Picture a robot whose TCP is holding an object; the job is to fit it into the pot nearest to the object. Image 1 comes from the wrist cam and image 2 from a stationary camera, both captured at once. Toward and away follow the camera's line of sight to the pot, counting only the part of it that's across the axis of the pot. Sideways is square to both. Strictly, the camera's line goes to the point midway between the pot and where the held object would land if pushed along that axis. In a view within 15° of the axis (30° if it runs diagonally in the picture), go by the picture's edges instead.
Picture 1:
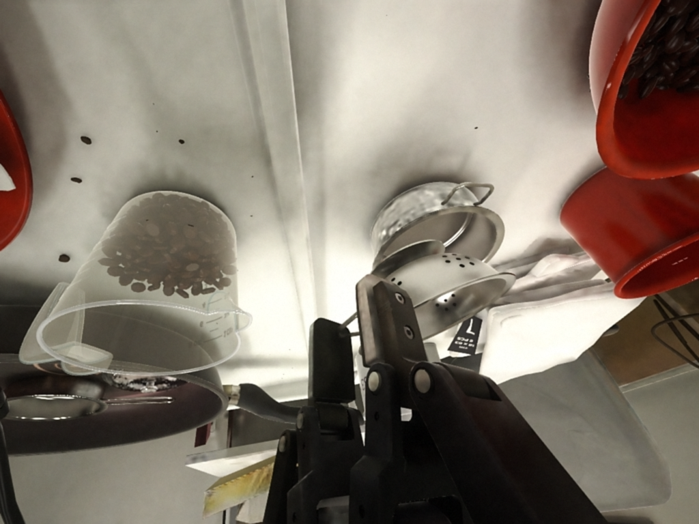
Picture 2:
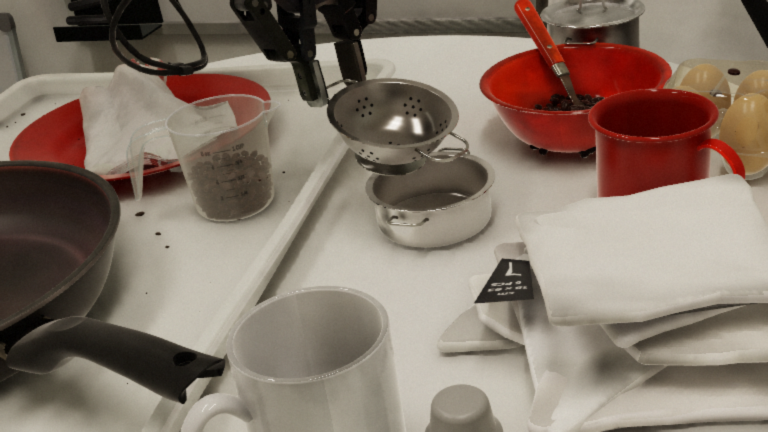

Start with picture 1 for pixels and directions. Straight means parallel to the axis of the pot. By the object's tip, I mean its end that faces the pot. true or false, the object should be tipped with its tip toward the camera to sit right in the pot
false
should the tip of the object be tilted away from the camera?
yes
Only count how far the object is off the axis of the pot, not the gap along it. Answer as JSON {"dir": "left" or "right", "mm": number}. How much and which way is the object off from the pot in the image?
{"dir": "left", "mm": 22.5}
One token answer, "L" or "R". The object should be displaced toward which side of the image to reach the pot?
R
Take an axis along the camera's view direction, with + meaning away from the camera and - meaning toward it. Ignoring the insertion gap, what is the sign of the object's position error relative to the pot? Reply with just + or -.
-
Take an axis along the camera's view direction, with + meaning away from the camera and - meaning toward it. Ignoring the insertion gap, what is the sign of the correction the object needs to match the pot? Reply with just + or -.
+
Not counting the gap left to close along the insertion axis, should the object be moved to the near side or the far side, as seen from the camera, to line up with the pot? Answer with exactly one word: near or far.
far
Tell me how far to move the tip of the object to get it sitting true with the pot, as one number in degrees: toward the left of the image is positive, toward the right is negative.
-7°
